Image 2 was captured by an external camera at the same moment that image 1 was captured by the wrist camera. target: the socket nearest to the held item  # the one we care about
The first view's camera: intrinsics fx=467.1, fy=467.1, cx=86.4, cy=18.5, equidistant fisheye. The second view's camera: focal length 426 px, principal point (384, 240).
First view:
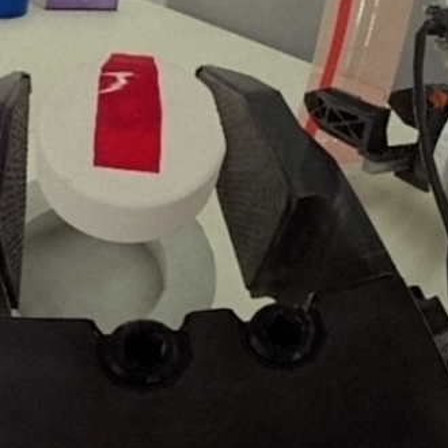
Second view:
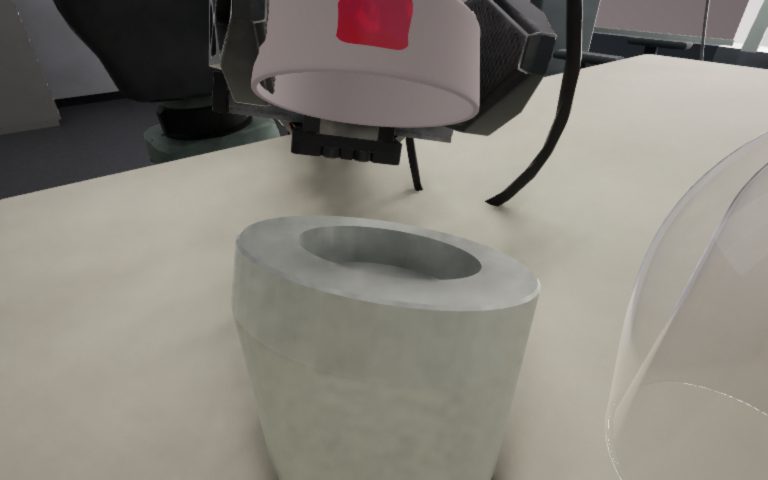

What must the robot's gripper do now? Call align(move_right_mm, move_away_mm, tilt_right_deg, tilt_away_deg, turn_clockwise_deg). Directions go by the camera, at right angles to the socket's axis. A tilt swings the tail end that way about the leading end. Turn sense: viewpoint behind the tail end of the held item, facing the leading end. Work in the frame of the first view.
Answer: align(-10.3, -11.4, -3, 9, 0)
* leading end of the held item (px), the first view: (128, 159)
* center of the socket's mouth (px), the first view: (84, 266)
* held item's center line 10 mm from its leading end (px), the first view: (131, 132)
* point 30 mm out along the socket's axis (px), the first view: (79, 197)
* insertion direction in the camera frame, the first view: [0.03, 0.85, 0.52]
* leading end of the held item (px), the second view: (366, 106)
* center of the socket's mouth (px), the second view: (389, 248)
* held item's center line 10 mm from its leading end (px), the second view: (371, 49)
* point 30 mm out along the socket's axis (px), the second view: (412, 111)
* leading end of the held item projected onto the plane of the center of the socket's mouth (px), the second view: (345, 256)
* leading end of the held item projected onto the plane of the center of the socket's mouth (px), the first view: (124, 229)
